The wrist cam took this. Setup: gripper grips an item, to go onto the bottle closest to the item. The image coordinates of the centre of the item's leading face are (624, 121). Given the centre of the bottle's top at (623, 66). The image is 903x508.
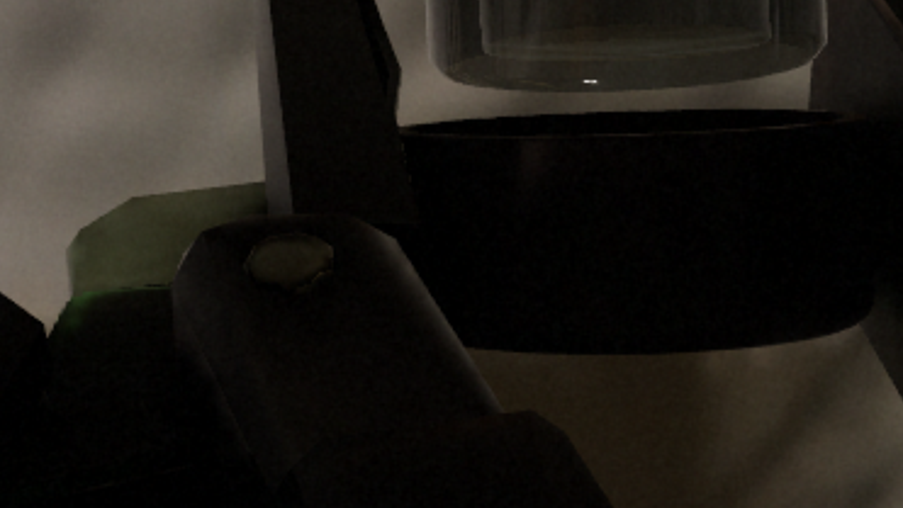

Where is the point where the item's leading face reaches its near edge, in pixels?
(625, 135)
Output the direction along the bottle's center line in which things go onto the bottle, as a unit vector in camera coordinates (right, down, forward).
[-0.05, -0.99, -0.10]
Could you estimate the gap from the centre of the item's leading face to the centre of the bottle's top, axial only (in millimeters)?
3.6 mm
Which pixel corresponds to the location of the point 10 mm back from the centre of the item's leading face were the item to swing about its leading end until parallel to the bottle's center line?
(630, 277)
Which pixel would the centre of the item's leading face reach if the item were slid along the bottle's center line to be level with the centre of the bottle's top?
(622, 64)
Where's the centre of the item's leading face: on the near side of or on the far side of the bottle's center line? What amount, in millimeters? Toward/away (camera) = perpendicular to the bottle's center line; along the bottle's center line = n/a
far side, 0.7 mm
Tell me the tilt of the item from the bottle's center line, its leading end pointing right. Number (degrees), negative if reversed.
0
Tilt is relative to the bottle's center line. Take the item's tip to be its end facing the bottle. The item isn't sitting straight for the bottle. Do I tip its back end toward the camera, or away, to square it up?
Away
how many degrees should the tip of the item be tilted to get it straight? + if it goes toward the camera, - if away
+6°
